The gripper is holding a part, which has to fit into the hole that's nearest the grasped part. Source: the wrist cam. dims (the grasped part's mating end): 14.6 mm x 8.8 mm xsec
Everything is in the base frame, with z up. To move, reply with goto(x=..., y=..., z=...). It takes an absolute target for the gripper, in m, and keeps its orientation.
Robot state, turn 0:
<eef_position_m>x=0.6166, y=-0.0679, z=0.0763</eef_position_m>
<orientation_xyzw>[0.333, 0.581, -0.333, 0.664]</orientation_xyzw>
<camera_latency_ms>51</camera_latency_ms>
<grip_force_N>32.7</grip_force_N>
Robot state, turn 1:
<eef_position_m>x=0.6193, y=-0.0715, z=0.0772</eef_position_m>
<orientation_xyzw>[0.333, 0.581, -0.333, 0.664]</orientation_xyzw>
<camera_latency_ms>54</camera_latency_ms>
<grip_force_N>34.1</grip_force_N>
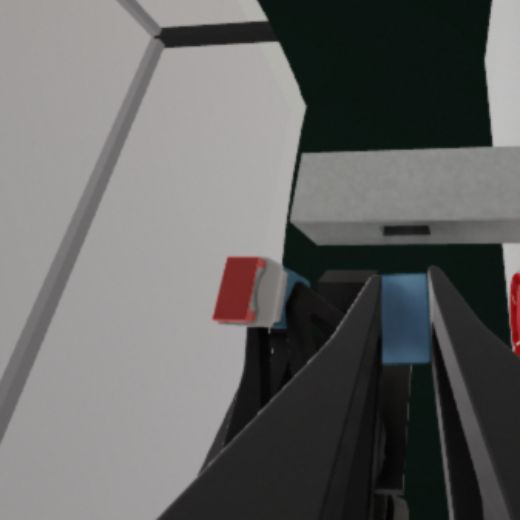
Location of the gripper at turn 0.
x=0.6166, y=-0.0679, z=0.0763

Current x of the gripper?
0.6193 m

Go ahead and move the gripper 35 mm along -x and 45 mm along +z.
goto(x=0.5843, y=-0.0715, z=0.1222)
